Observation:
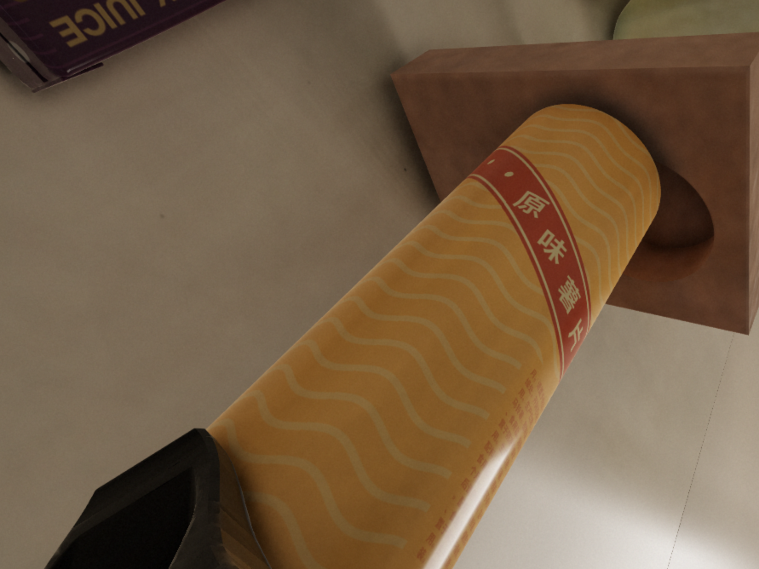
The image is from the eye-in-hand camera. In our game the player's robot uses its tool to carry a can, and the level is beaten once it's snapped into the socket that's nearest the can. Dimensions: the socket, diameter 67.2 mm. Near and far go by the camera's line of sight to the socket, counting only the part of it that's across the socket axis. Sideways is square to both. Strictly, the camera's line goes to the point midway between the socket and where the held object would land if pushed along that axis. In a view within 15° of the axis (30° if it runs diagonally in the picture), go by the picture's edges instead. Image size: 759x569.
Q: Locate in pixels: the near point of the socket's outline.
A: x=677, y=173
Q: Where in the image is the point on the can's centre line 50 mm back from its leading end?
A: x=524, y=253
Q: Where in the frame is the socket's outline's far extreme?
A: x=602, y=262
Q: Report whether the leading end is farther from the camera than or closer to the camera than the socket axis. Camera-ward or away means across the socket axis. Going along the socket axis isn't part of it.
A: Closer
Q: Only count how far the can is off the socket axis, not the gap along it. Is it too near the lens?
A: Yes
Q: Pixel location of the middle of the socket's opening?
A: x=635, y=222
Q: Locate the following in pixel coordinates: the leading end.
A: x=582, y=179
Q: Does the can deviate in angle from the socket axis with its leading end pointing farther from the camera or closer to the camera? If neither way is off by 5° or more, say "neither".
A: neither
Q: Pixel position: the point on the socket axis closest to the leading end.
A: x=628, y=233
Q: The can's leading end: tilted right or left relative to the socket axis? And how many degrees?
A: Left, 1°
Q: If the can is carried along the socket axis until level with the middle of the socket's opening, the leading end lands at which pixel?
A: x=591, y=169
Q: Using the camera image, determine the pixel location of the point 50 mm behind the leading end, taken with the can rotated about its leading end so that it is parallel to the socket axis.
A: x=521, y=253
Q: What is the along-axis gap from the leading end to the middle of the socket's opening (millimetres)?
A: 8.0 mm
